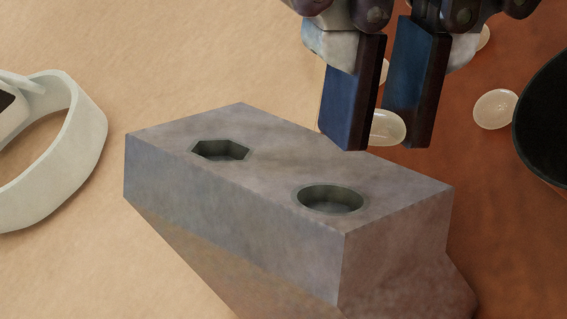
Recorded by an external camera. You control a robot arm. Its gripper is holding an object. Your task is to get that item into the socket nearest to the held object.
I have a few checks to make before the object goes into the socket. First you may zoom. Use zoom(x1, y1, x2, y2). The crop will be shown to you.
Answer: zoom(220, 40, 460, 280)
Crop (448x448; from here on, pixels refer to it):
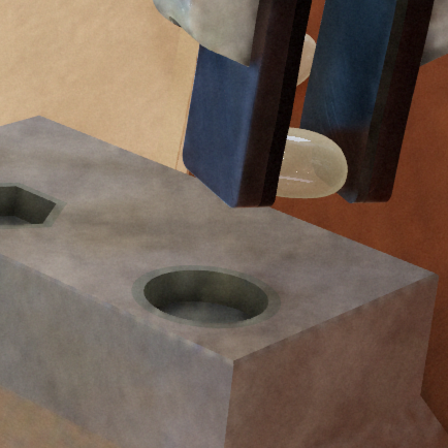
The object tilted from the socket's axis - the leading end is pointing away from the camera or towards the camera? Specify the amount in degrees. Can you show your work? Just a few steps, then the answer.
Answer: Leading end at [287, 189]
10 mm back along its center line: [293, 131]
If it were straight, that would be at [294, 133]
The difference has a component of 2.5 px away from the camera
At about 2.01 px/mm, that's 2.5 / 2.01 = 1.2 mm
Its back end leans asin(1.2 / 10) = 7° that way, so its leading end points towards the camera
Answer: towards, 7 degrees
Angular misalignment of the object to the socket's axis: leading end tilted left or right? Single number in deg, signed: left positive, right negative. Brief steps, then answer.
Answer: Leading end at [287, 189]
10 mm back along its center line: [293, 131]
If it were straight, that would be at [294, 133]
The difference has a component of 0.5 px left
At about 6.05 px/mm, that's 0.5 / 6.05 = 0.1 mm
Its back end leans asin(0.1 / 10) = 1° that way, so its leading end points right
Answer: -1
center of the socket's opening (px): [206, 295]
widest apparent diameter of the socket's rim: 125 px
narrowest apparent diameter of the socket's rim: 51 px
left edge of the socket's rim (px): [142, 288]
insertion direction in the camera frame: [-0.09, 0.92, 0.38]
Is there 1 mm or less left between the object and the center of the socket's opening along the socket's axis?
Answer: no
